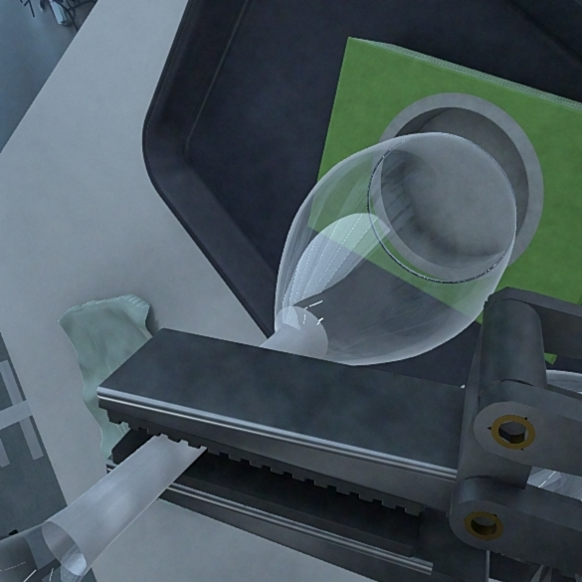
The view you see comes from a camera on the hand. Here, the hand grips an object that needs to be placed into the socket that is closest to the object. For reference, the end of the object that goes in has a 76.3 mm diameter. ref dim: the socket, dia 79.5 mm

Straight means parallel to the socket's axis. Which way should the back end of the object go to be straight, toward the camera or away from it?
Away from the camera, by 4.3°.

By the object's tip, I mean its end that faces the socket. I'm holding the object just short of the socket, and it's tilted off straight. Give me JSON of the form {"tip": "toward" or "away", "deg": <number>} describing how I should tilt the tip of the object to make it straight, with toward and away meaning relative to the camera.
{"tip": "toward", "deg": 4.3}

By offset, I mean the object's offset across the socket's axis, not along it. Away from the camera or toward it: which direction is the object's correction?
Away from the camera.

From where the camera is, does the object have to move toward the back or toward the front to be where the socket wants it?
back

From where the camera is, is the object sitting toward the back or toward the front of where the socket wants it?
front

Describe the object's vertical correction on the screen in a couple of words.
Move it up

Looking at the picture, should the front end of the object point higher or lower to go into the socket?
lower

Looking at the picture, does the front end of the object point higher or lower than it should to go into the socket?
higher
